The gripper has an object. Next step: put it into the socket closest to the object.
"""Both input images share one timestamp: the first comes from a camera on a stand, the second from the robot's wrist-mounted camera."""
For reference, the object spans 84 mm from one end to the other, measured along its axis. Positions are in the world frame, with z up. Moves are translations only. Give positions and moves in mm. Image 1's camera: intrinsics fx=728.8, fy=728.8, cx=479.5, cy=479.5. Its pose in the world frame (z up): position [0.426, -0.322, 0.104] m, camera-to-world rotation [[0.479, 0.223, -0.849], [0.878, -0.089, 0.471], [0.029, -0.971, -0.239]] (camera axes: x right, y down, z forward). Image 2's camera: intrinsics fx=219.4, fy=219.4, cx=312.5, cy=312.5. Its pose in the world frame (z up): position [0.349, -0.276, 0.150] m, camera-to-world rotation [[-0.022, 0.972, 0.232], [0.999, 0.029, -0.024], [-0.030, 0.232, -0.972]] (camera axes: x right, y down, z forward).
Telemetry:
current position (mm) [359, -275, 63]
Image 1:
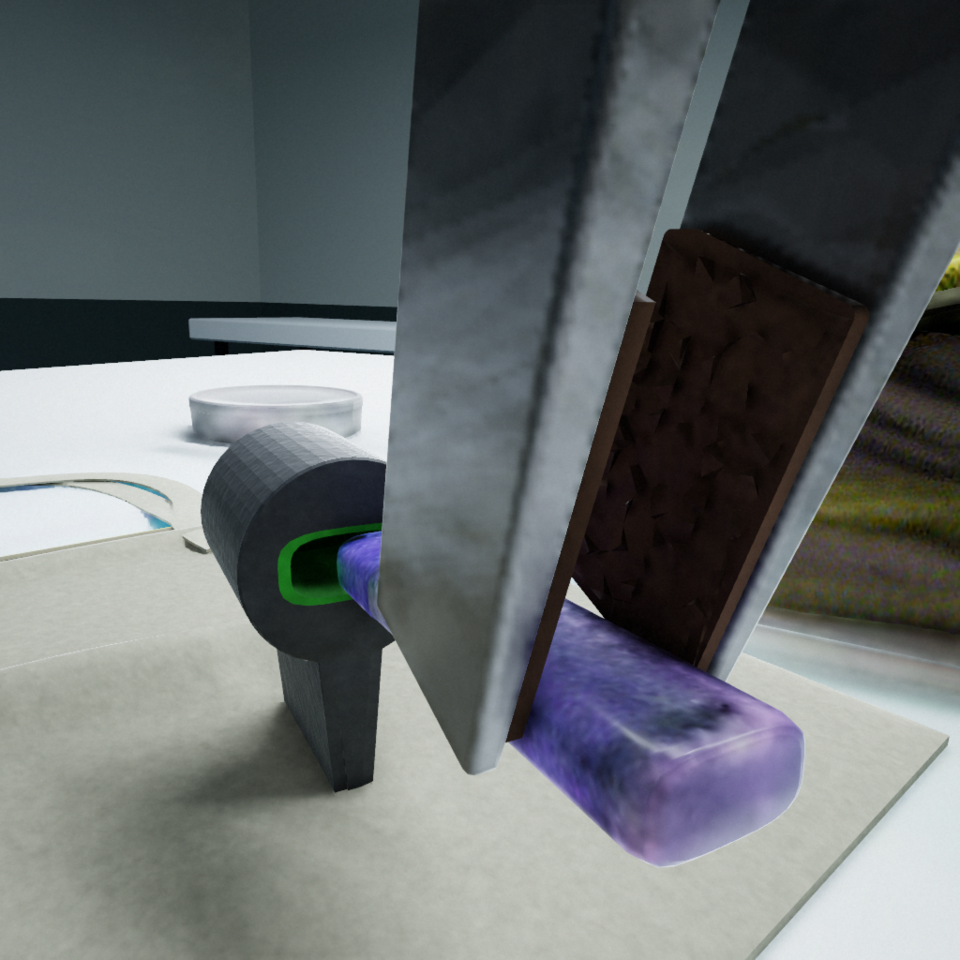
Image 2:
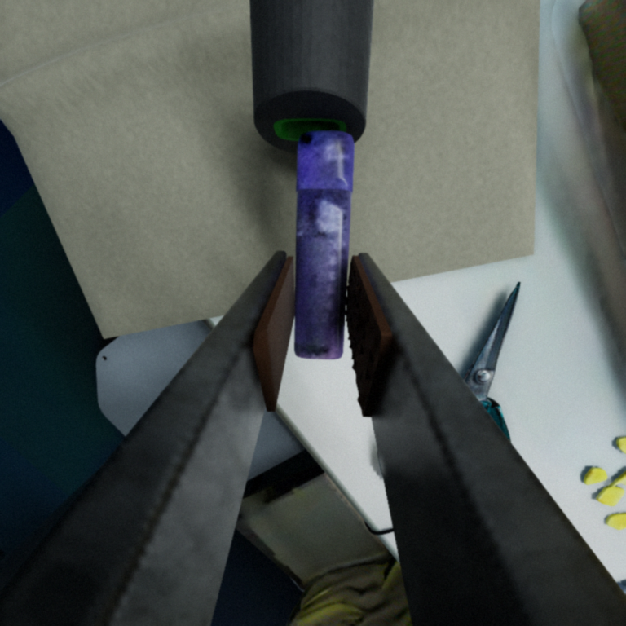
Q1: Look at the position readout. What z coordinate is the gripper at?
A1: 63
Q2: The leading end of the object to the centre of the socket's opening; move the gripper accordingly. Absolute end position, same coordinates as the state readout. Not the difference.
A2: [356, -281, 61]
